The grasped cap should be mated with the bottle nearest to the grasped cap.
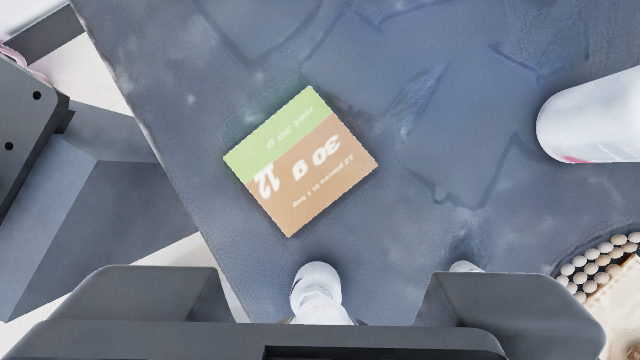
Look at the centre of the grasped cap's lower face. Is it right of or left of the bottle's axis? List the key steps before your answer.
Leading end at [322, 324], bottle at [314, 309]
Gap along the axis ≈ 24.4 mm
Pushed straight on, it lands at [322, 302]
Its miss has a component of 8.1 px right
Scale that way ≈ 1.76 px/mm
Offset = 8.1 / 1.76 = 4.6 mm
=> right

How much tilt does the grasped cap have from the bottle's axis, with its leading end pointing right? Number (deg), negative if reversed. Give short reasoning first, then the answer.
Leading end at [322, 324]
10 mm back along its center line: [321, 333]
If it were straight, that would be at [321, 334]
The difference has a component of 0.1 px right
At about 2.18 px/mm, that's 0.1 / 2.18 = 0.0 mm
Its back end leans asin(0.0 / 10) = 0° that way
=> 0

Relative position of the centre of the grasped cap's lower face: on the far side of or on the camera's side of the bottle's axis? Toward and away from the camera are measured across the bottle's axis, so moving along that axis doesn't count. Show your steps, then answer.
Leading end at [322, 324], bottle at [314, 309]
Gap along the axis ≈ 24.4 mm
Pushed straight on, it lands at [322, 302]
Its miss has a component of 7.1 px towards the camera
Scale that way ≈ 1.73 px/mm
Offset = 7.1 / 1.73 = 4.1 mm
=> camera's side

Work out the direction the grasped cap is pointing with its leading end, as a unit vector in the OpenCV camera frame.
[0.02, 0.01, 1.00]

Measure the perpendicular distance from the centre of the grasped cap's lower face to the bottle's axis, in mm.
6.2 mm
